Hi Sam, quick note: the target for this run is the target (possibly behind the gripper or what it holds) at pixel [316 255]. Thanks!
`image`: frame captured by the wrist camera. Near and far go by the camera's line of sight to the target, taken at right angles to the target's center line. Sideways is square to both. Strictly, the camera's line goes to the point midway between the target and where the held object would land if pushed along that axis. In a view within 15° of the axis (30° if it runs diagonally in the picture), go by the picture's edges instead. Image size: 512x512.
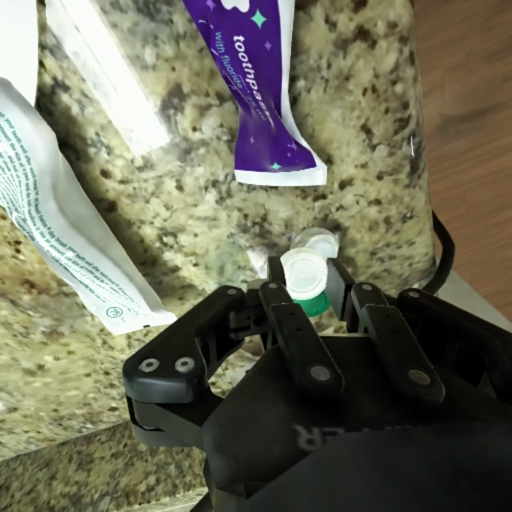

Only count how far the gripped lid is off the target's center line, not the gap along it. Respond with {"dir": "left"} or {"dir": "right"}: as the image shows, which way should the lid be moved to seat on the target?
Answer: {"dir": "right"}

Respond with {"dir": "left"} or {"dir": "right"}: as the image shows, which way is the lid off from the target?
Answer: {"dir": "left"}

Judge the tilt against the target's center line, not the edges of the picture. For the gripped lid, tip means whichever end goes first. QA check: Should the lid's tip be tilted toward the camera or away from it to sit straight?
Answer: The tip should be tilted 12° toward the camera.

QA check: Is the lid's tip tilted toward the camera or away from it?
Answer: The tip is tilted 12° away from the camera.

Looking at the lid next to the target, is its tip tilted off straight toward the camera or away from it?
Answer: Its tip is tilted off away from the camera.
